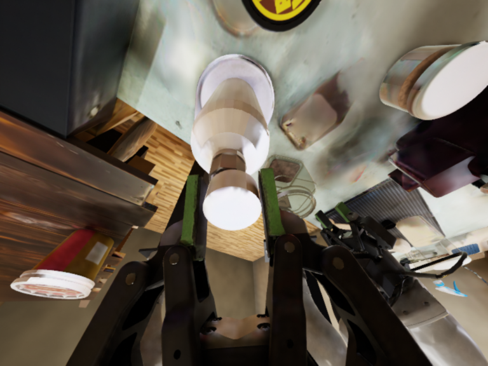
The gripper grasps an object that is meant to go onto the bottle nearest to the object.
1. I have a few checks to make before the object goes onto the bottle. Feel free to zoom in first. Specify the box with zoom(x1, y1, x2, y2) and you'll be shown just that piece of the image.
zoom(170, 150, 270, 250)
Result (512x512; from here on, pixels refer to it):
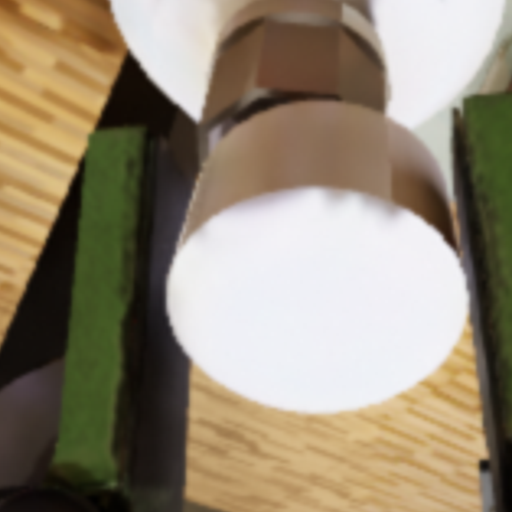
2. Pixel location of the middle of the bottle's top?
(292, 166)
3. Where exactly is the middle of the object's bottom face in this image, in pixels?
(323, 212)
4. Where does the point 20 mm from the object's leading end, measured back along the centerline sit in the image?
(318, 321)
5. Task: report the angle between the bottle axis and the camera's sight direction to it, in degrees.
41°
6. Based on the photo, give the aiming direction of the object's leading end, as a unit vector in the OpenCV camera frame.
[-0.03, -0.54, 0.84]
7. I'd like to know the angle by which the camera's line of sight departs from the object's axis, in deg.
36°
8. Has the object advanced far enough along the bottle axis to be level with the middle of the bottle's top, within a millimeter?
No
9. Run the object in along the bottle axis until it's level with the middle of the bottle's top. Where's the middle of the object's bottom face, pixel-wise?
(325, 165)
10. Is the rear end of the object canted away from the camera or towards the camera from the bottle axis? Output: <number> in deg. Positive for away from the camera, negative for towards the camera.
-8
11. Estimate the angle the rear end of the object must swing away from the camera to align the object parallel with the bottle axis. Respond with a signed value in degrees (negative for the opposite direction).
8
